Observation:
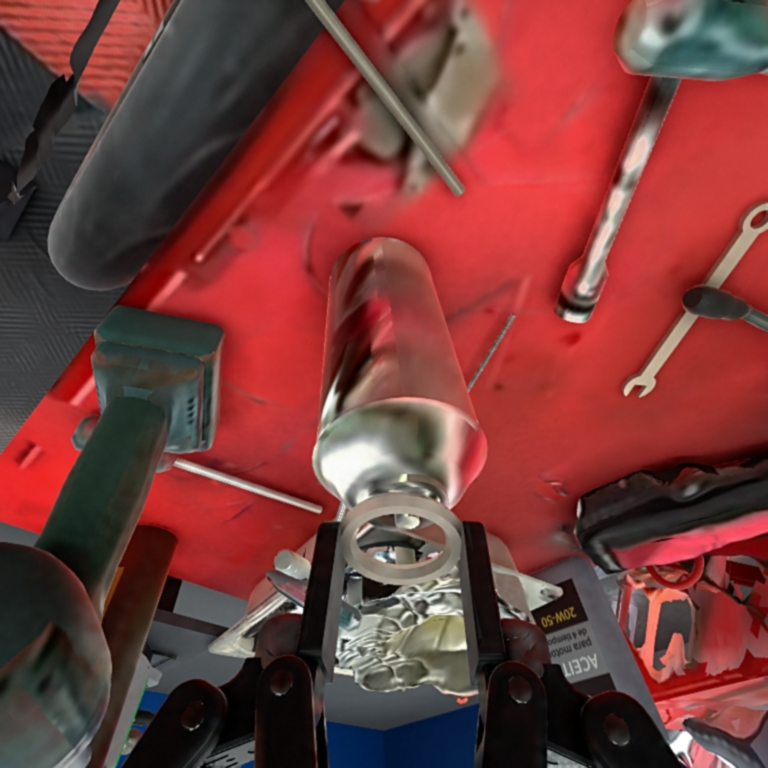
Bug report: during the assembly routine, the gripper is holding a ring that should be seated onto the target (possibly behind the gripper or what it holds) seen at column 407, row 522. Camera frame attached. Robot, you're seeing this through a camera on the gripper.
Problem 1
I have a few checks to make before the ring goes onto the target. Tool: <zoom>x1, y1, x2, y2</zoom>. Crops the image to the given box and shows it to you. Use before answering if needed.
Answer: <zoom>300, 430, 510, 640</zoom>
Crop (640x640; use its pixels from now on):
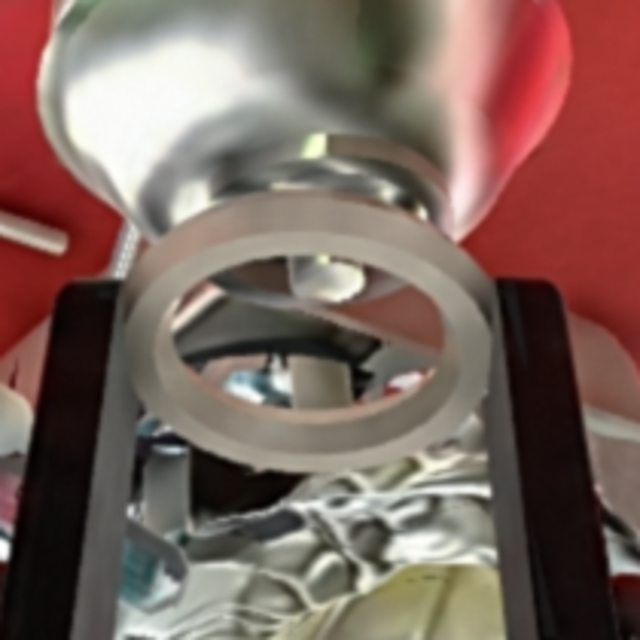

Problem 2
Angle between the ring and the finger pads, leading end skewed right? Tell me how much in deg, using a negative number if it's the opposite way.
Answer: 0.1

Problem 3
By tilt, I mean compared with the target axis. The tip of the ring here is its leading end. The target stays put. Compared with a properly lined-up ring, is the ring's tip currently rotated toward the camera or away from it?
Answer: The tip is rotated 9.5° away from the camera.

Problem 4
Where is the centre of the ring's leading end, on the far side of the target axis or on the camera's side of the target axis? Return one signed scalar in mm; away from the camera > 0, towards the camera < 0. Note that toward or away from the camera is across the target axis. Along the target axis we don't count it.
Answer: 0

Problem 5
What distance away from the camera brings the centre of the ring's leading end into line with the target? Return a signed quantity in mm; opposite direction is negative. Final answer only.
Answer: 0

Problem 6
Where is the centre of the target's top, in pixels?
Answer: (327, 283)

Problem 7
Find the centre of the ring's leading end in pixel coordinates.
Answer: (307, 316)

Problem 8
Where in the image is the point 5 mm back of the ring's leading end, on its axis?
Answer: (307, 356)

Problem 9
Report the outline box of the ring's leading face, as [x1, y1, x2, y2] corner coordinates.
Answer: [121, 182, 494, 432]

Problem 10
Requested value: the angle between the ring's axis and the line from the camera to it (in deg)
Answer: 51.1°

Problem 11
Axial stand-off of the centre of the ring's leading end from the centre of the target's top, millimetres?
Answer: 4 mm

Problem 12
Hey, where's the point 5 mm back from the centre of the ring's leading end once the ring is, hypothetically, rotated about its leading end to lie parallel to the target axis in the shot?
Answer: (312, 361)

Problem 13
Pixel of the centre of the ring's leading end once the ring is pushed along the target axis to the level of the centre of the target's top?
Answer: (304, 286)
